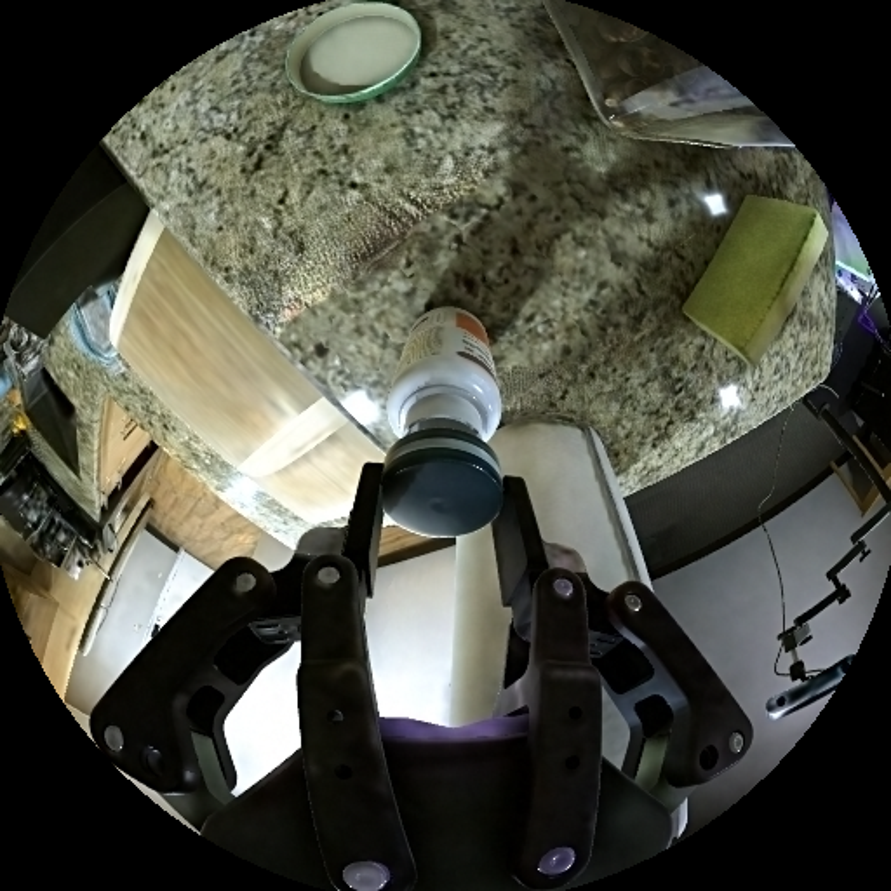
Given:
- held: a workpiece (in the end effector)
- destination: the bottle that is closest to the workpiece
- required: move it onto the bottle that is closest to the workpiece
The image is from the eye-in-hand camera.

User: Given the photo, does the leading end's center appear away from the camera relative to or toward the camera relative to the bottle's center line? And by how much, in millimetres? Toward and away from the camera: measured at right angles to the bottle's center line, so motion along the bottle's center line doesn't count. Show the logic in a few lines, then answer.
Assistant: Leading end at (441, 473), bottle at (441, 448)
Gap along the axis ≈ 14.6 mm
Pushed straight on, it lands at (443, 445)
Its miss has a component of 3.1 px toward the camera
Scale that way ≈ 1.99 px/mm
Offset = 3.1 / 1.99 = 1.6 mm
So: toward, 1.6 mm
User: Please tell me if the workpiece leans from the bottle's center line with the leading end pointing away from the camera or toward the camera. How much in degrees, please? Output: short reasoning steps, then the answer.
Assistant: Leading end at (441, 473)
10 mm back along its center line: (440, 496)
If it were straight, that would be at (440, 496)
The difference has a component of 0.3 px toward the camera
At about 2.0 px/mm, that's 0.3 / 2.0 = 0.2 mm
Its rear end leans asin(0.2 / 10) = 1° that way, so its leading end points away from the camera
So: away, 1°
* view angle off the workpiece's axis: 45°
